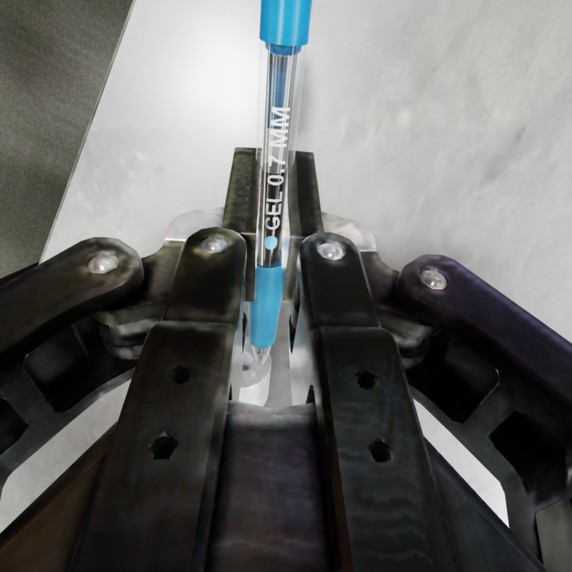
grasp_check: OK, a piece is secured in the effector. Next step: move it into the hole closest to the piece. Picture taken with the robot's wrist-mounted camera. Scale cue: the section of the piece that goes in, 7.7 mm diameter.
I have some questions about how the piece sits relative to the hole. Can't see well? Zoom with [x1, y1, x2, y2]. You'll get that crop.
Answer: [190, 300, 320, 430]
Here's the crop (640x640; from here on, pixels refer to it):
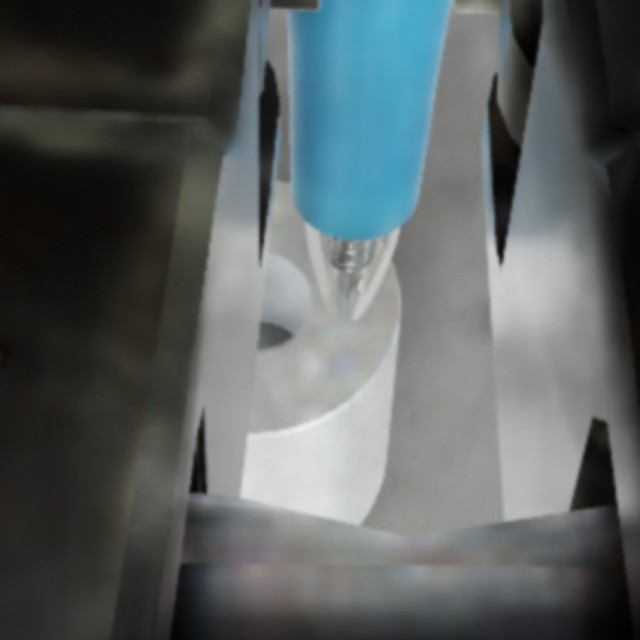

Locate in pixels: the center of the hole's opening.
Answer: (255, 300)

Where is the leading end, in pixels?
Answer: (346, 303)

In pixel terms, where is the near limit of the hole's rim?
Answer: (253, 350)

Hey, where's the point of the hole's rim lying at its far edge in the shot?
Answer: (257, 252)

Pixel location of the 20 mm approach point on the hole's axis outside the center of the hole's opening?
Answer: (253, 172)

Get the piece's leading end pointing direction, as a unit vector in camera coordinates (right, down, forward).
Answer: [-0.09, 0.73, 0.68]

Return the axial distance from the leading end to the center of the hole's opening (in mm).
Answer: 9.1 mm

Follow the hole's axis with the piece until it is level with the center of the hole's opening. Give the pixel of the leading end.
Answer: (343, 357)

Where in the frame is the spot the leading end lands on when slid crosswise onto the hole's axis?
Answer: (254, 245)

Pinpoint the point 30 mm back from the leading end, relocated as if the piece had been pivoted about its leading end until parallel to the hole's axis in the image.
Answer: (359, 88)

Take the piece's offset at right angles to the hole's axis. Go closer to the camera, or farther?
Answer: Farther.

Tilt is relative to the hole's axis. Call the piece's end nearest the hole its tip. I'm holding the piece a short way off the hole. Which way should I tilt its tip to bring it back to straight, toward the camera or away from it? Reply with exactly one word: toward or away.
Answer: away

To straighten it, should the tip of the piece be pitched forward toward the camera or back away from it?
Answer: The tip should be pitched back away from the camera.

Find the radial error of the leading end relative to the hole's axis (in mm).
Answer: 9.5 mm
